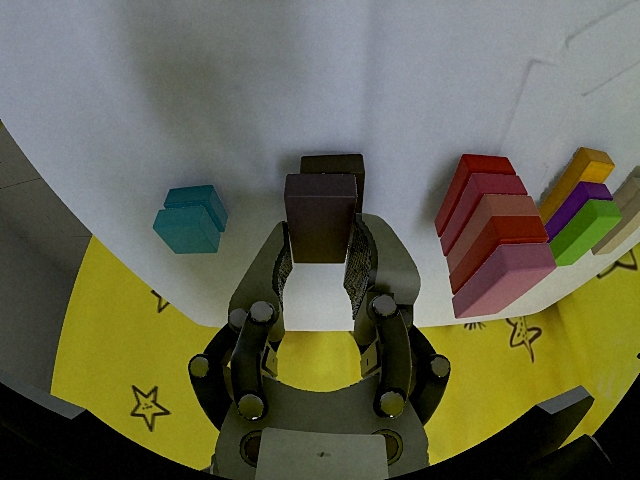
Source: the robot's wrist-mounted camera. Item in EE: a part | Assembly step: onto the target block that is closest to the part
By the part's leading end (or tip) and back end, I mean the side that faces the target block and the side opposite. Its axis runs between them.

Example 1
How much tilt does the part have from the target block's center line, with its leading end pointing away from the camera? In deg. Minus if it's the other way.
-1
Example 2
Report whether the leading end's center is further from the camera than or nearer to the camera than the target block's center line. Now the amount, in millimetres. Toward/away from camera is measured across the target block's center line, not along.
Nearer, 4.8 mm
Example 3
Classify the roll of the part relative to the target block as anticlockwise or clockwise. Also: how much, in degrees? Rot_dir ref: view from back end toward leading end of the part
Clockwise, 4°
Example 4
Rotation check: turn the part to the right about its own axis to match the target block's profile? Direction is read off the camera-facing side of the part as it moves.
No
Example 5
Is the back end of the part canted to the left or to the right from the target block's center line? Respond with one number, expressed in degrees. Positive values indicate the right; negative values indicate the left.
0
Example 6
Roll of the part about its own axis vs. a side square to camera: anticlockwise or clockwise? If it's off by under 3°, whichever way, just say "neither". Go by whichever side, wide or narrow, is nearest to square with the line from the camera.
neither
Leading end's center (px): (319, 214)
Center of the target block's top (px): (334, 213)
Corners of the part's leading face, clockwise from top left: (285, 172), (355, 173), (344, 244), (294, 244)
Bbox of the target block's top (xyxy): [298, 171, 366, 244]
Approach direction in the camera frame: [0.00, -0.85, 0.53]
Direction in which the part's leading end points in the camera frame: [0.00, -0.86, 0.51]
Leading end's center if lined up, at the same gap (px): (334, 220)
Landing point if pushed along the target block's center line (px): (319, 208)
